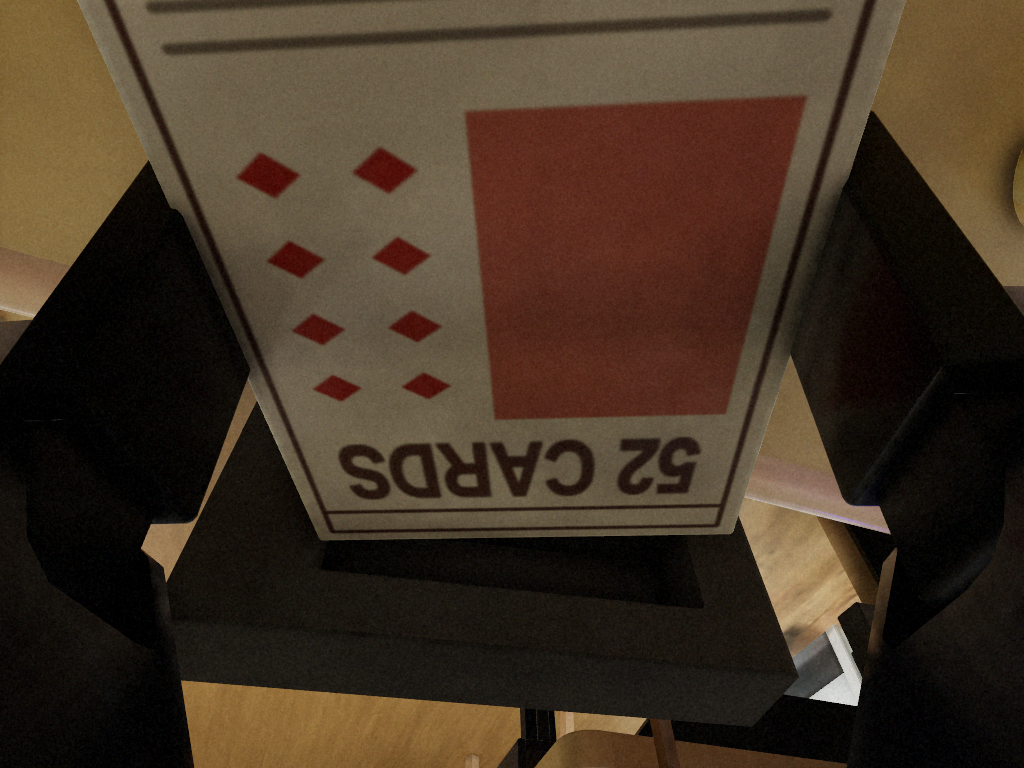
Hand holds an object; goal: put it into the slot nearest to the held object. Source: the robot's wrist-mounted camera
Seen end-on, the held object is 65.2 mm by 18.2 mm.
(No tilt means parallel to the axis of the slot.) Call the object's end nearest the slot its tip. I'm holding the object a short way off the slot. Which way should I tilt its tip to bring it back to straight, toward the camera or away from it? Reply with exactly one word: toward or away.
toward
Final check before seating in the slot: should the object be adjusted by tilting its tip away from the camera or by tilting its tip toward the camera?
It should be adjusted by tilting its tip 7.4° toward the camera.
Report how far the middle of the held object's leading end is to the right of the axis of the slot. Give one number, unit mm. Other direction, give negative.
-0.7
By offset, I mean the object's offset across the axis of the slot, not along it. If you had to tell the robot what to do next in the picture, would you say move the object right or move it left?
I'd say move it right.
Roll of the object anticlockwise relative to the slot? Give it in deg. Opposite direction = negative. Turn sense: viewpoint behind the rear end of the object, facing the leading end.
-0.9
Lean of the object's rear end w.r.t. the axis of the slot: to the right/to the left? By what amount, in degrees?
left, 12.0 degrees
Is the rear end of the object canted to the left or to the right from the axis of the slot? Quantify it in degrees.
left, 12.0 degrees
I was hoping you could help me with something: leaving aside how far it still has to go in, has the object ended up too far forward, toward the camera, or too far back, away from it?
back
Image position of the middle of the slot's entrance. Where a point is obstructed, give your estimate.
[513, 542]
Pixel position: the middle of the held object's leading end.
[523, 493]
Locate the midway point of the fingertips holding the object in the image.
[509, 177]
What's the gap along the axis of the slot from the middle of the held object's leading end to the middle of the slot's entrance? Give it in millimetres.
9.9 mm
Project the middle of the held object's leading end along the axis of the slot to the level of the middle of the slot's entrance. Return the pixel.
[512, 530]
